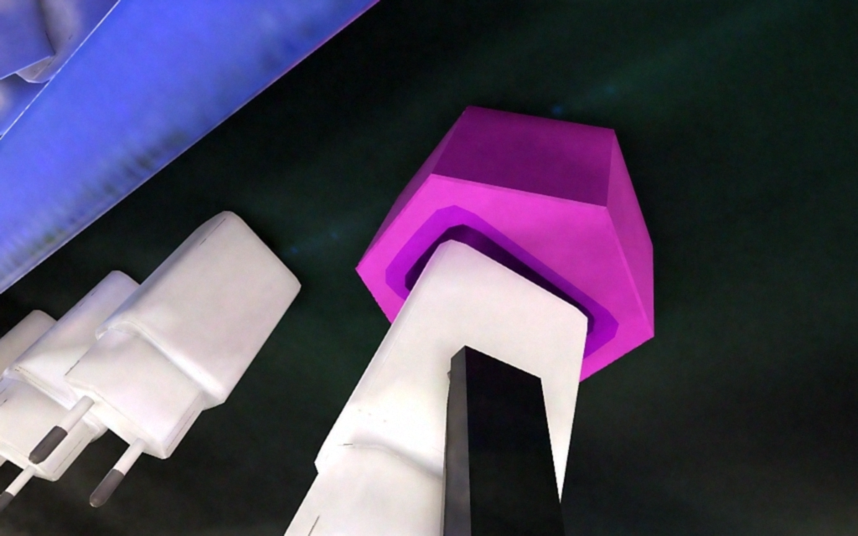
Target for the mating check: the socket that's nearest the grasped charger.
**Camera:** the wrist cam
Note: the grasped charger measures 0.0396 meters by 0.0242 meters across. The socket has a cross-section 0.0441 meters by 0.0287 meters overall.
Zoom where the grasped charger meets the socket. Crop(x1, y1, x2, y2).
crop(280, 16, 800, 536)
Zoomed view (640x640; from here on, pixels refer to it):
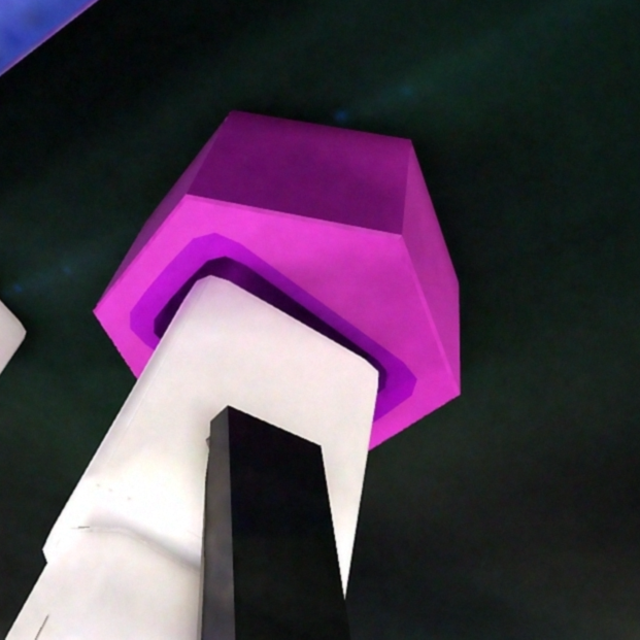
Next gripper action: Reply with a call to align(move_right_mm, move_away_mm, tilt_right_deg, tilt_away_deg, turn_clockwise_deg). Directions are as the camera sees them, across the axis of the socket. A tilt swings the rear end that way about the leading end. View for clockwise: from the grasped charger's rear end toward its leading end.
align(-0.3, 2.0, 3, 4, 10)
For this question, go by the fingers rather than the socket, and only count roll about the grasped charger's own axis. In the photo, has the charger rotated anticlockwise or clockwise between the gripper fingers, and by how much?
It has rotated 8° anticlockwise between the fingers.
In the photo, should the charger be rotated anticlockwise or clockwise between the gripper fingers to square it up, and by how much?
It should be rotated 8° clockwise between the fingers.
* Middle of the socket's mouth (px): (267, 352)
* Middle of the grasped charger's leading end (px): (267, 358)
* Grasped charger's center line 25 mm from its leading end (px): (235, 447)
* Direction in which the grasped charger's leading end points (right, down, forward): [0.31, -0.55, 0.78]
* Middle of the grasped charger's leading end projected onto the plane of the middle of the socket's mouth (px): (271, 346)
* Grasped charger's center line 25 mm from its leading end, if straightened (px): (239, 456)
